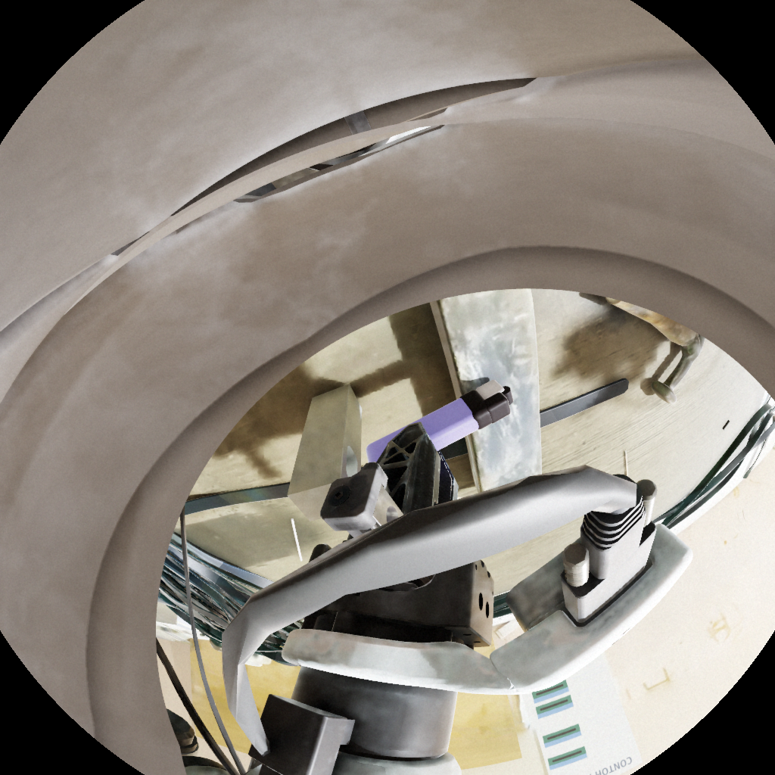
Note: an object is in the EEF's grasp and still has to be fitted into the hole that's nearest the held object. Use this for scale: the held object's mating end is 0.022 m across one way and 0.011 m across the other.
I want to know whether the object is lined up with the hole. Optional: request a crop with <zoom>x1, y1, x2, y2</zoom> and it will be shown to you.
<zoom>290, 330, 530, 570</zoom>
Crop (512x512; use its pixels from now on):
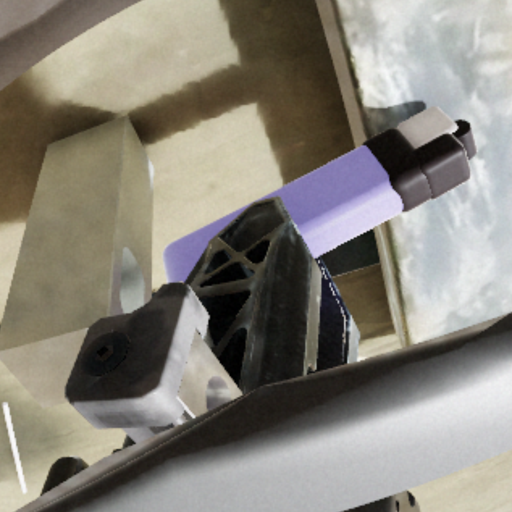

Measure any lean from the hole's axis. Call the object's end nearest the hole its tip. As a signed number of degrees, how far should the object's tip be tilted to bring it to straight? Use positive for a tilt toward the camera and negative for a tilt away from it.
-2°

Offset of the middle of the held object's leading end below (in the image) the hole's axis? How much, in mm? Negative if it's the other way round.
1

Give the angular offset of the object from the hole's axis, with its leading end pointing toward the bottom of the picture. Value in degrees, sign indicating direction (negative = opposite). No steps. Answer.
8

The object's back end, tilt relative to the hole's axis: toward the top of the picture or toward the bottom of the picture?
Up

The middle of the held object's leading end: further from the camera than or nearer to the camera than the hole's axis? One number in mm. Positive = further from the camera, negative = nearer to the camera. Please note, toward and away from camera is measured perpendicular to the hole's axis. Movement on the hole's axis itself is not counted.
10

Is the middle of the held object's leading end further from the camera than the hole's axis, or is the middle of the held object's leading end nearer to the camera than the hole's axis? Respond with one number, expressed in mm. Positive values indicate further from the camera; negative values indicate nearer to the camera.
10

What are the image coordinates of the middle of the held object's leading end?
[170, 284]

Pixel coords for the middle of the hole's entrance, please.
[133, 289]

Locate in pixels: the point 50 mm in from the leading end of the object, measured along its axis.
[351, 193]

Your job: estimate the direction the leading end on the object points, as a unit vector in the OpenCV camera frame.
[-0.89, 0.46, 0.07]

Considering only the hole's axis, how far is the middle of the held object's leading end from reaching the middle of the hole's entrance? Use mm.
7 mm

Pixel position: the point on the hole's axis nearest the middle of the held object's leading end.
[158, 282]

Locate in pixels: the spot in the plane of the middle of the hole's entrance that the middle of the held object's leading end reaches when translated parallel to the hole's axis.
[146, 291]

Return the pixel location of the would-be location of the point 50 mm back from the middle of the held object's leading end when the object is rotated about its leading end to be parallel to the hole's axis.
[362, 219]
